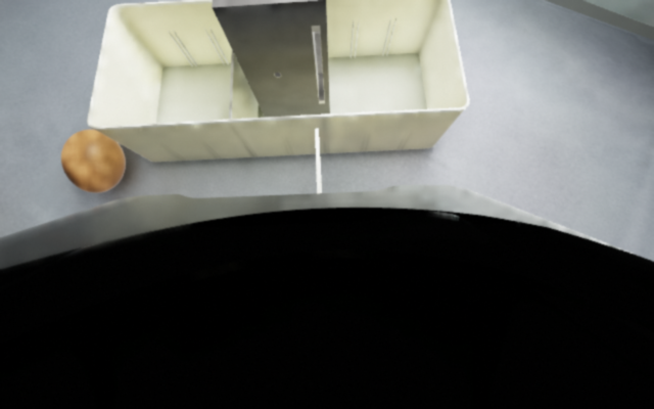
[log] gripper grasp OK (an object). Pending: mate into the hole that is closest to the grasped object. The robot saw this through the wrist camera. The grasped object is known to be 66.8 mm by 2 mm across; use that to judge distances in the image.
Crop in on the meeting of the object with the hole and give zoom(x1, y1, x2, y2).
zoom(200, 10, 440, 250)
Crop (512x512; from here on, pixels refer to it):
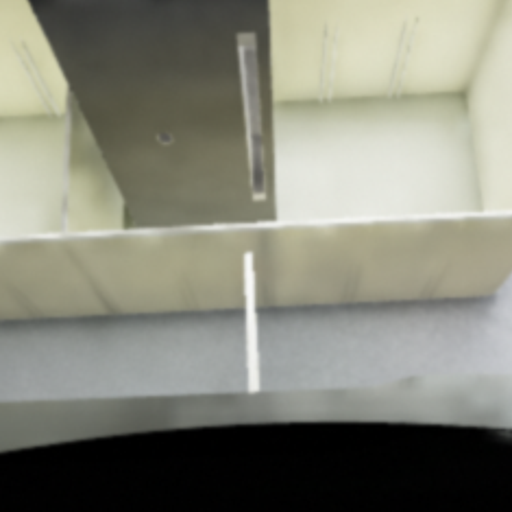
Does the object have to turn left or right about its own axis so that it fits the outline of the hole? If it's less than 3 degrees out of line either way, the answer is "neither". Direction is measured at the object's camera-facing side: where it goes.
neither
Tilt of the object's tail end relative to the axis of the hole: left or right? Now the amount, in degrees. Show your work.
Leading end at (252, 314)
20 mm back along its center line: (254, 370)
If it were straight, that would be at (254, 372)
The difference has a component of 0.3 px left
At about 3.13 px/mm, that's 0.3 / 3.13 = 0.1 mm
Its tail end leans asin(0.1 / 20) = 0° that way
Final answer: 0 degrees
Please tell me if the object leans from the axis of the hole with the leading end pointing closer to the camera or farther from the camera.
Farther
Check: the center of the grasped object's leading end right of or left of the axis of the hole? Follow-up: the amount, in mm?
Left, 3.3 mm
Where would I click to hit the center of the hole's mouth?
(254, 132)
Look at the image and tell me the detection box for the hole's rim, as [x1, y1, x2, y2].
[238, 45, 264, 194]
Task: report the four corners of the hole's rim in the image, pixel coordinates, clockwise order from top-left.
(238, 46), (255, 45), (264, 193), (253, 194)
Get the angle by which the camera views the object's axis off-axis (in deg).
61 degrees
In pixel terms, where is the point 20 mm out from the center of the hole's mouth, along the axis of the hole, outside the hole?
(256, 181)
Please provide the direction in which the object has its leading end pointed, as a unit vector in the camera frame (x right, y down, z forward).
[-0.04, -0.95, 0.32]
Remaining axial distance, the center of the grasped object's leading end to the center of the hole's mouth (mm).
69.4 mm
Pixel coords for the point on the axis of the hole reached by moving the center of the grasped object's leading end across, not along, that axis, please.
(262, 313)
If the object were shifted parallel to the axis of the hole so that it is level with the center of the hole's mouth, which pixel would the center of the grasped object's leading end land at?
(244, 133)
